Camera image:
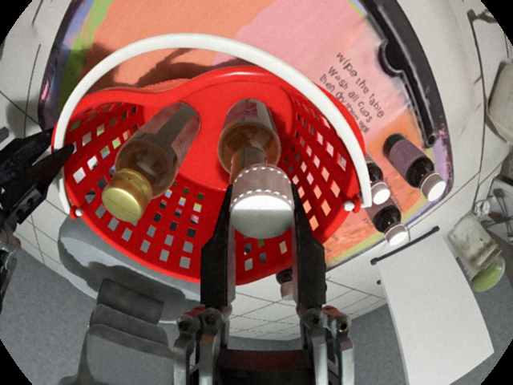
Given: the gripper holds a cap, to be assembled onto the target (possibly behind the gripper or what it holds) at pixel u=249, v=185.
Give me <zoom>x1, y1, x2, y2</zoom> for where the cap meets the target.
<zoom>200, 130, 310, 240</zoom>
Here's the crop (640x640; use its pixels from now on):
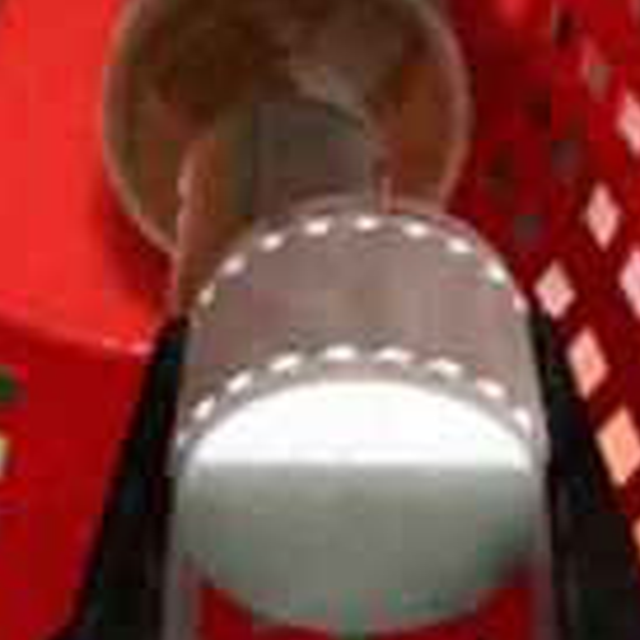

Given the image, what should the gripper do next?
Swing the cap's back end 3° right, pivoting on its leading end. Move the cap 7 mm left and 3 mm to the far side. Then slide it straight on.

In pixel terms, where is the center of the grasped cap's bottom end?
[361, 327]

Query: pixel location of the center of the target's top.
[285, 322]

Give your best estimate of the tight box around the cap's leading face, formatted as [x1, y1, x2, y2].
[200, 189, 520, 443]

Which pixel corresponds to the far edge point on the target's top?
[292, 410]

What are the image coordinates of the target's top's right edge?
[405, 316]

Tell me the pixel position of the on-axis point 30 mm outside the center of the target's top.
[289, 546]

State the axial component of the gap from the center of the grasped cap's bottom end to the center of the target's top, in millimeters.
6 mm

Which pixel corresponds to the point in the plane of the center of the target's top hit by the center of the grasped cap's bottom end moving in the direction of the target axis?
[357, 292]
